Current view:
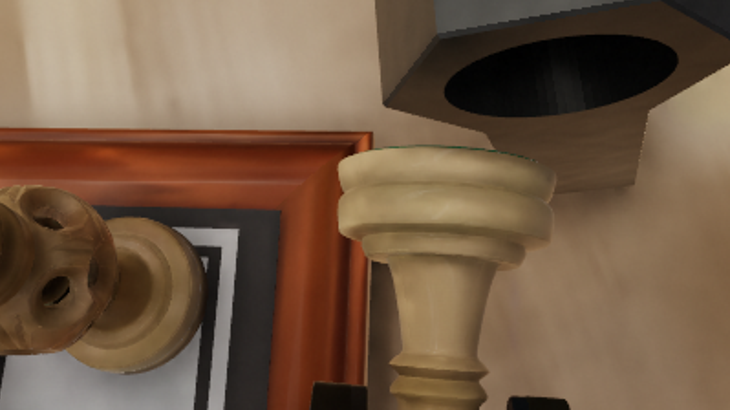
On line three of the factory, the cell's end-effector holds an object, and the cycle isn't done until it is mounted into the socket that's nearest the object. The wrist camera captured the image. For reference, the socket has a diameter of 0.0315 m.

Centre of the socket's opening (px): (557, 81)
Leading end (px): (445, 170)
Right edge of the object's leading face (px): (557, 173)
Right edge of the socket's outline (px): (677, 66)
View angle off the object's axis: 77°
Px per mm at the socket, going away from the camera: 2.4
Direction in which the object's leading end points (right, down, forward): [0.07, -0.94, 0.32]
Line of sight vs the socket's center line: 71°
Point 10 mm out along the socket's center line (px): (568, 150)
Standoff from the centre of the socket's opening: 11.7 mm
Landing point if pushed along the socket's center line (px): (437, 88)
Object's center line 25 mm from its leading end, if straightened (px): (465, 369)
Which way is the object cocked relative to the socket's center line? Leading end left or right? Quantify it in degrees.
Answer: Right, 8°
